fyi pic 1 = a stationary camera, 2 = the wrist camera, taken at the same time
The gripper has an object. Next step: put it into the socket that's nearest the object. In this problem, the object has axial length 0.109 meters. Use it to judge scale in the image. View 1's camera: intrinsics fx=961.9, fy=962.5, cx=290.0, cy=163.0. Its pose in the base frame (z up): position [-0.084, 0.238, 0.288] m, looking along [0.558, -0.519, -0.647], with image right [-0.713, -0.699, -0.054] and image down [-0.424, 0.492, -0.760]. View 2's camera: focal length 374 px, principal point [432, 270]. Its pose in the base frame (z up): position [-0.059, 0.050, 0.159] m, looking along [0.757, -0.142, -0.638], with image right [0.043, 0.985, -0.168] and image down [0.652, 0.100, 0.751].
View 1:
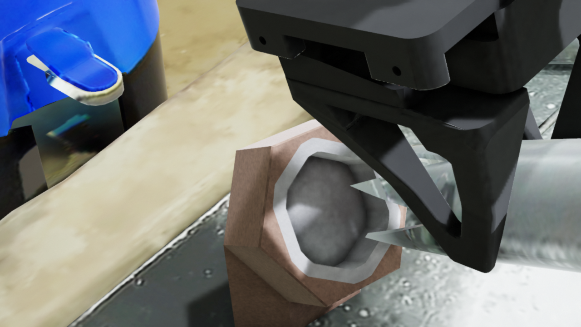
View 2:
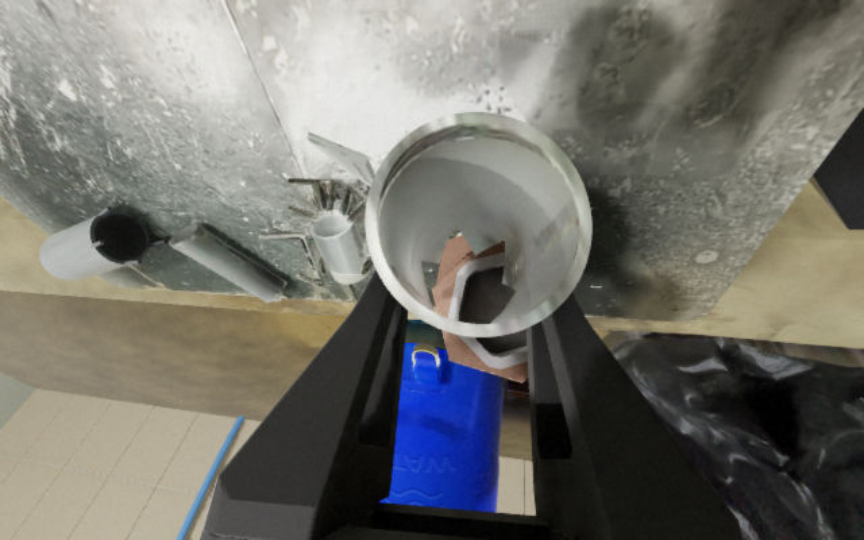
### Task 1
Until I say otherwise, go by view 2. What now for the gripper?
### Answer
Swing the object's tail end 3.6° down in the image, pivoting on its leading end. Move the object 17.4 mm right and 7.5 mm down in the image. Then slide it straight in.
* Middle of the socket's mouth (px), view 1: [339, 209]
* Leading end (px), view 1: [392, 195]
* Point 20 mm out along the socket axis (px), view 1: [372, 208]
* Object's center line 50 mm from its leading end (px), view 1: [494, 199]
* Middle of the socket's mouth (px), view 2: [502, 309]
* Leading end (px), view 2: [465, 292]
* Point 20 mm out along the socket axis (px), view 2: [509, 308]
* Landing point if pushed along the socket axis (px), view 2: [464, 292]
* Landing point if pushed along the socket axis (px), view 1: [381, 196]
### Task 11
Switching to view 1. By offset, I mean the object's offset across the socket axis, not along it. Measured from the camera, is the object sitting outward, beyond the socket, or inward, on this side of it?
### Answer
Outward
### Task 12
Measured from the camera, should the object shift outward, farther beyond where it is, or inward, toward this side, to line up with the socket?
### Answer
Inward
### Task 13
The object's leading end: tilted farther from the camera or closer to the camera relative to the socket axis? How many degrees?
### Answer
Closer, 2.8°
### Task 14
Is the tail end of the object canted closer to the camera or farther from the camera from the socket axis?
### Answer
Farther
